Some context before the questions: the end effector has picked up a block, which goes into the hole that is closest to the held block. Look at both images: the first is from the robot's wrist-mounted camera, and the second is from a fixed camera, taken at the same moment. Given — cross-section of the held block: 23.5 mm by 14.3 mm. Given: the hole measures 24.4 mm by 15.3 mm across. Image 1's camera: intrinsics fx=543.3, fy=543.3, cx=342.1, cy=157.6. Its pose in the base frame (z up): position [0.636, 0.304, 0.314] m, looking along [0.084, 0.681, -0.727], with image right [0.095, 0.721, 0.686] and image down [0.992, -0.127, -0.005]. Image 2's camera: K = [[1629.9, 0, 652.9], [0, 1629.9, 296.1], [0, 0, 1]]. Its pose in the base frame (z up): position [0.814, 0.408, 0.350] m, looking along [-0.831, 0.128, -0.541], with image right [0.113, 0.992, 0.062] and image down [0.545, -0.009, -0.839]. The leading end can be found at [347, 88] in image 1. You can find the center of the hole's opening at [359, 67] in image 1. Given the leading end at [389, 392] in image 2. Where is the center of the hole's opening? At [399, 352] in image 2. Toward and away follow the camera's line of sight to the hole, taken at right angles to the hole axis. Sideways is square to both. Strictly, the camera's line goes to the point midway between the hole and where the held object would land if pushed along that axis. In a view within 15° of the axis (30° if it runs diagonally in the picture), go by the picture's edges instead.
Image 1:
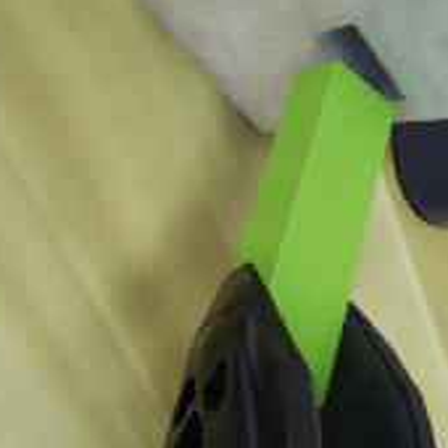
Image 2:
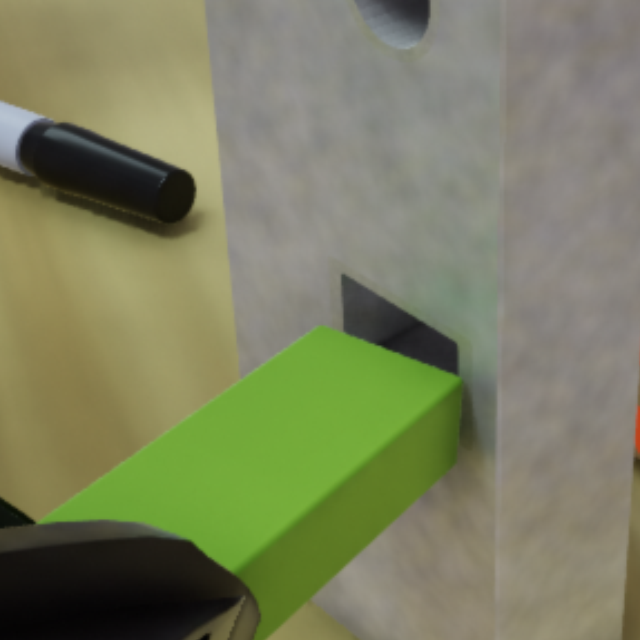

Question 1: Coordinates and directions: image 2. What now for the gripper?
Swing the block's back end 7.7° toward the top of the picture and 15.3° further from the camera, pivoting on its leading end. Shift the block 4.4 mm toward the top of the picture. Then slide it straight in.
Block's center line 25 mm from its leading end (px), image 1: [321, 179]
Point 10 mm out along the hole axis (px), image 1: [339, 95]
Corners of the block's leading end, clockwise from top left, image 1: [296, 68], [338, 57], [396, 107], [355, 113]
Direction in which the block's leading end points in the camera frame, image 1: [0.24, -0.91, 0.35]
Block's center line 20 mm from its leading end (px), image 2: [303, 462]
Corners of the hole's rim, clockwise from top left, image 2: [340, 271], [458, 343], [458, 434], [345, 360]
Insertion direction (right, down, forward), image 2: [0.67, -0.37, 0.65]
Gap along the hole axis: 4.1 mm
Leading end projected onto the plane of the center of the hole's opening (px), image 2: [412, 380]
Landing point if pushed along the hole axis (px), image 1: [355, 77]
